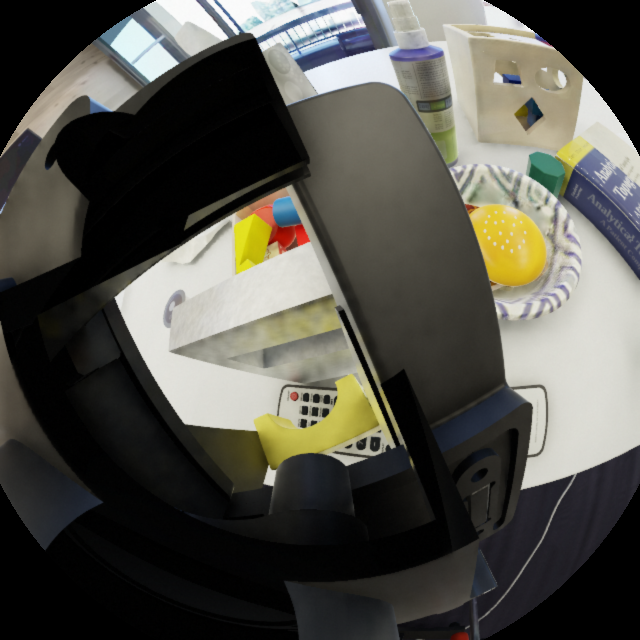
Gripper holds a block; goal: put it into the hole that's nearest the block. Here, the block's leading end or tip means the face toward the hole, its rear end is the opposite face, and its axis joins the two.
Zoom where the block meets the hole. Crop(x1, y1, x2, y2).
crop(160, 220, 390, 450)
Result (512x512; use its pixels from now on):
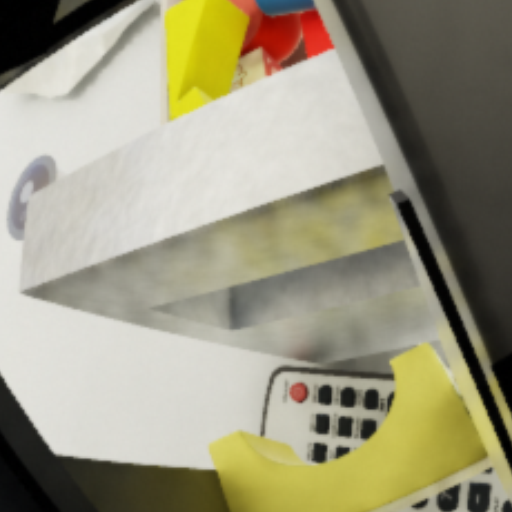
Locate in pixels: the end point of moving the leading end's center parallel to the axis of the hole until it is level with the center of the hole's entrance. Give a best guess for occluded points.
(322, 318)
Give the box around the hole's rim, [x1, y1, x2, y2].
[147, 237, 453, 330]
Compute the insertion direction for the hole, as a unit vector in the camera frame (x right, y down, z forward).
[-0.13, -0.91, 0.39]
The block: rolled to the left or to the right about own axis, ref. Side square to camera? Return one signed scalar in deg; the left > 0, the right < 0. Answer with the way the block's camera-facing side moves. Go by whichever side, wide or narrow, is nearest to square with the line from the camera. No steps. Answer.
15
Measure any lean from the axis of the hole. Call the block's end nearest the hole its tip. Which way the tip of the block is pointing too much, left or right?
It points too much to the left.
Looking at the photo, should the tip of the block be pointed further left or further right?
It should be pointed further right.
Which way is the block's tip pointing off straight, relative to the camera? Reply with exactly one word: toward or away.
away
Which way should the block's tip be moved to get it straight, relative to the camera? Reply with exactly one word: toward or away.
toward
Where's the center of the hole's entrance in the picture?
(299, 294)
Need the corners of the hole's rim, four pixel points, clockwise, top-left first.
(147, 308), (406, 237), (453, 277), (231, 330)
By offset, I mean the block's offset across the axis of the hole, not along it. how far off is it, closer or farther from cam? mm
farther, 24.1 mm
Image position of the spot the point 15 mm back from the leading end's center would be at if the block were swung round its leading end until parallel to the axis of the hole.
(340, 465)
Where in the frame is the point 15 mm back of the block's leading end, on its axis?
(354, 460)
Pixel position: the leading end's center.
(332, 406)
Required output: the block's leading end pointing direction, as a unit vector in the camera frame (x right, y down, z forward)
[-0.36, -0.75, 0.56]
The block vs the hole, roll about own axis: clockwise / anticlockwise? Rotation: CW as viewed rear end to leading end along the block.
clockwise
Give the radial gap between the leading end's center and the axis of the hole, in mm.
24.6
